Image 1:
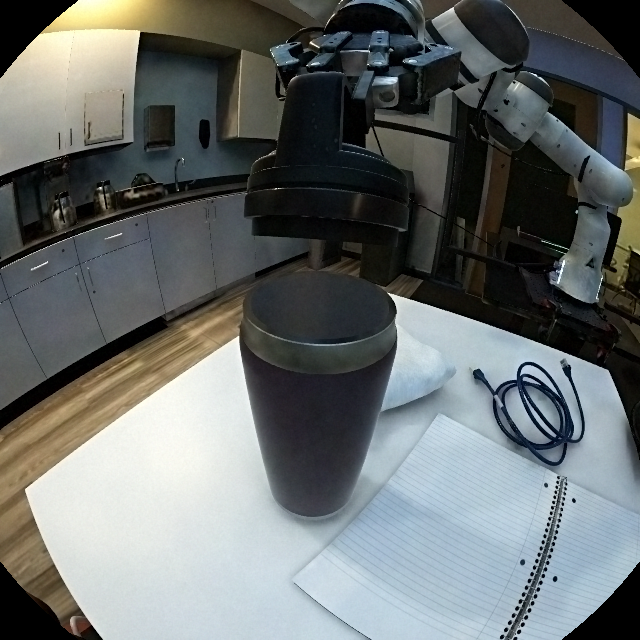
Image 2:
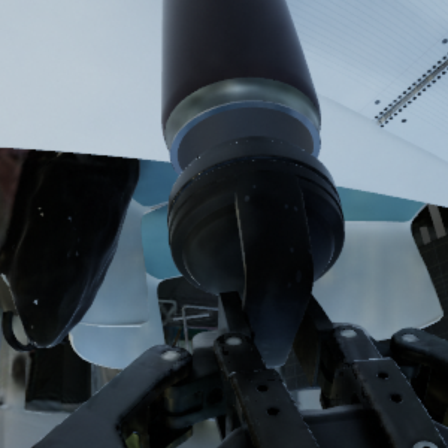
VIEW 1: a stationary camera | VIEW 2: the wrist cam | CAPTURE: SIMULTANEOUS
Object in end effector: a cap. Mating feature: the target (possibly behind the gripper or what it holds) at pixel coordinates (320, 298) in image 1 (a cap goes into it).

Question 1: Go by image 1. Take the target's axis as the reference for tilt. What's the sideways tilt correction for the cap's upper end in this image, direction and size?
Left, 2°

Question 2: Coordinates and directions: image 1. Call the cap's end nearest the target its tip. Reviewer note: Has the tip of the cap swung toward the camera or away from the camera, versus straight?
The tip has swung 14° toward the camera.

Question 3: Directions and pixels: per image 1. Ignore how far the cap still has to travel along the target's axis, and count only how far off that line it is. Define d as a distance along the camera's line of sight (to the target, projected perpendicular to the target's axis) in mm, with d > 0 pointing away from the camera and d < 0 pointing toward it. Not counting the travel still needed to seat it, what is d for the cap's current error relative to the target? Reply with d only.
5.5

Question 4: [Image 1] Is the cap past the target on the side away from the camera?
Yes

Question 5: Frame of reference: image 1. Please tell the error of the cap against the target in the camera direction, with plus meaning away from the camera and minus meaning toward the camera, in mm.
+5.5 mm
